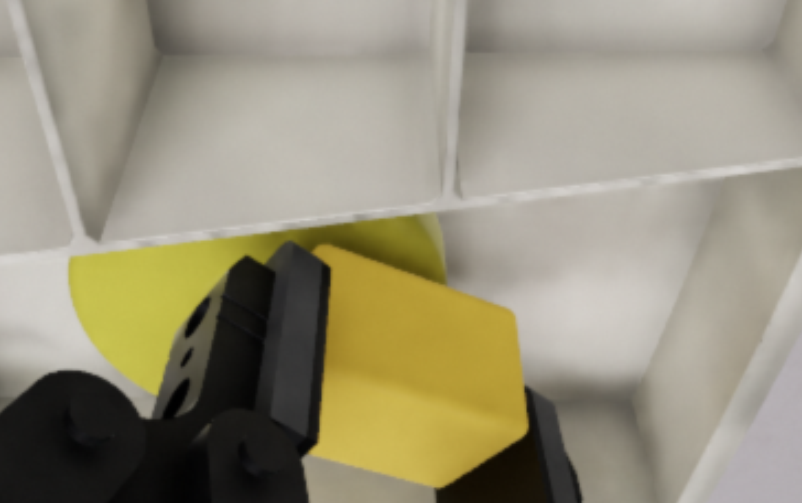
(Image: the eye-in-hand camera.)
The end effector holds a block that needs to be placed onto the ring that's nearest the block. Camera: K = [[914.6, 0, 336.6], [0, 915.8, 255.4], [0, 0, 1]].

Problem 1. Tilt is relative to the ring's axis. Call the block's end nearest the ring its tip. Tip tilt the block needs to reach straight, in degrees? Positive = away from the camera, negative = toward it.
+10°
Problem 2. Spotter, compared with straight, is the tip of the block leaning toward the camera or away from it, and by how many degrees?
Toward the camera, 10°
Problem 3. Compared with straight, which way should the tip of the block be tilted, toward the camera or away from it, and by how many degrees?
Away from the camera, 10°
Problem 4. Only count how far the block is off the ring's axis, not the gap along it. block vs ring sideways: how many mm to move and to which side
21.1 mm, left
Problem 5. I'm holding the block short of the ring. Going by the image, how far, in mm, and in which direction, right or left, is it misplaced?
21.1 mm, right
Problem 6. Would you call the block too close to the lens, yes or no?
Yes
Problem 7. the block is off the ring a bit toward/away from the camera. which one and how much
toward, 8.4 mm
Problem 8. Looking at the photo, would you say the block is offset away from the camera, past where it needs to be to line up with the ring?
No
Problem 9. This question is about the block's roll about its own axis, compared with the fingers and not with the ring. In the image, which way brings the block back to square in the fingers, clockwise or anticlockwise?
clockwise
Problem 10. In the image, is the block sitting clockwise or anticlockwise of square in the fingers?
anticlockwise
